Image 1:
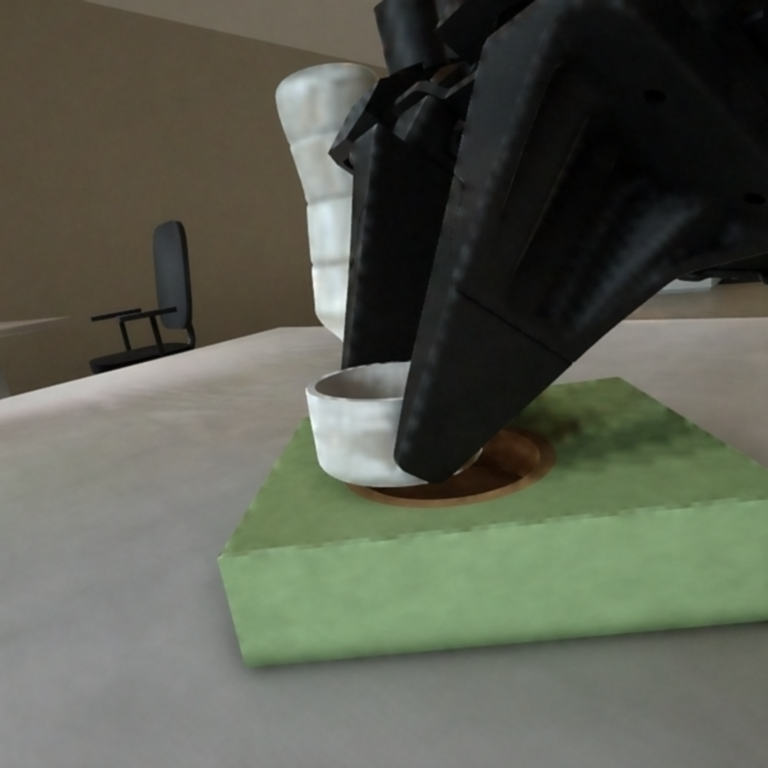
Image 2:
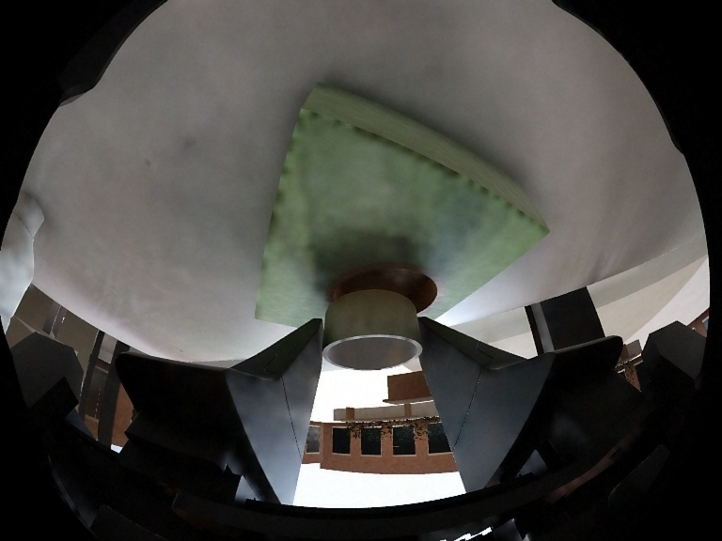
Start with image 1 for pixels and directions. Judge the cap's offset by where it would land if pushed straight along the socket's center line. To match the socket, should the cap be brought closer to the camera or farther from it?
Closer

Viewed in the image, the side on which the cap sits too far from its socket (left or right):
Left

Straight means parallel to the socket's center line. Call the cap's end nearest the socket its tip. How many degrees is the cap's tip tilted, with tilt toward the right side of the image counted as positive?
-3.4°

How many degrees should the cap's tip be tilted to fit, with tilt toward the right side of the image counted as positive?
3.4°
